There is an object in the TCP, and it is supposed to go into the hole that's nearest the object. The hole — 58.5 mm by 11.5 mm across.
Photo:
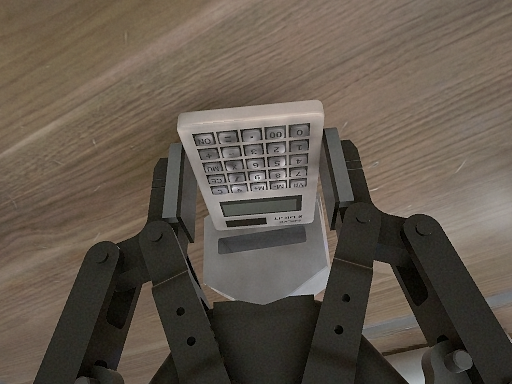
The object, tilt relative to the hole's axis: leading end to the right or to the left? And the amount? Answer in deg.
left, 10 degrees
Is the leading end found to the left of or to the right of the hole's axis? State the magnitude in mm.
right, 9.5 mm
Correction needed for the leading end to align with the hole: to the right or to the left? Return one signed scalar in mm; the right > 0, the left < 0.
-9.5
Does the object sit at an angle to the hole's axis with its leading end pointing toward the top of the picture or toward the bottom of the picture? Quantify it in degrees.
down, 4 degrees
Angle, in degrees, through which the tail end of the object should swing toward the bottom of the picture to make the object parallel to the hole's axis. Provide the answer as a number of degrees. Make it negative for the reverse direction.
+4
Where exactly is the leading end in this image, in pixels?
(264, 221)
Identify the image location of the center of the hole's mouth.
(260, 240)
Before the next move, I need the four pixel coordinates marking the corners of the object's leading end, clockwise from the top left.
(216, 219), (311, 211), (312, 223), (216, 231)
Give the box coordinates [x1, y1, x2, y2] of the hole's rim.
[217, 225, 306, 254]
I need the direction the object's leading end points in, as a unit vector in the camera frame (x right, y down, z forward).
[0.08, 0.53, 0.84]
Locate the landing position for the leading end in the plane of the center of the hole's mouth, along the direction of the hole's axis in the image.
(275, 239)
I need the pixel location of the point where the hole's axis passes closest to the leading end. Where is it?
(247, 222)
